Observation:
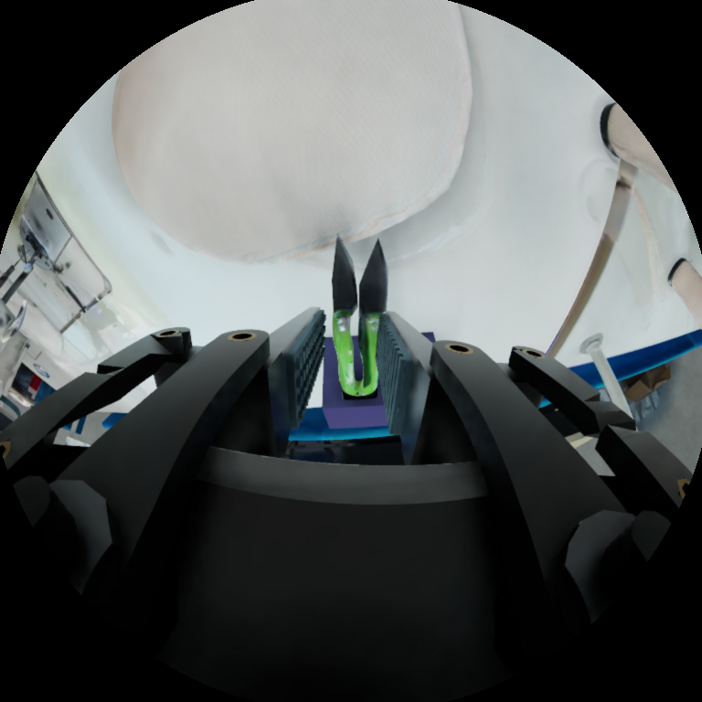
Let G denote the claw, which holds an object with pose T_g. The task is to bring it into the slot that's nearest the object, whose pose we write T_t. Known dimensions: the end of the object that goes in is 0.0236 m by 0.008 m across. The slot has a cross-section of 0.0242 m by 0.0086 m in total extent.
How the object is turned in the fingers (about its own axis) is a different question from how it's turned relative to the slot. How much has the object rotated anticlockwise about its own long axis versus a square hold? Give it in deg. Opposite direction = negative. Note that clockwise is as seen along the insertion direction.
2
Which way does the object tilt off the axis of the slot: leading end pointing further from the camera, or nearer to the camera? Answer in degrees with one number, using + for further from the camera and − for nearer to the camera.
-3
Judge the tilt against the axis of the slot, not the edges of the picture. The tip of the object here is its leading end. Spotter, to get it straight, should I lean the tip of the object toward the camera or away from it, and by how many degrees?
Away from the camera, 3°
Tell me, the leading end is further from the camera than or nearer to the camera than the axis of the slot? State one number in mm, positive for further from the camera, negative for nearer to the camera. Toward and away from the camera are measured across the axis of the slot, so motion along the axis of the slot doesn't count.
0.0
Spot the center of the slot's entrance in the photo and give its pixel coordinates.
(359, 393)
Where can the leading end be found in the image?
(359, 391)
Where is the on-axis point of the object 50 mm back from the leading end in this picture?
(357, 340)
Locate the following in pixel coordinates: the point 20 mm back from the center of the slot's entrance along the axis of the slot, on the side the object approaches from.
(359, 378)
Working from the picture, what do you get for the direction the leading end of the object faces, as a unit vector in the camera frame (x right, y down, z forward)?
[0.05, 0.63, 0.78]
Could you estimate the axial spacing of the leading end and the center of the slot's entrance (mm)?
3.4 mm
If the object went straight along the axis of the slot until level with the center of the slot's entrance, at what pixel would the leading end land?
(359, 393)
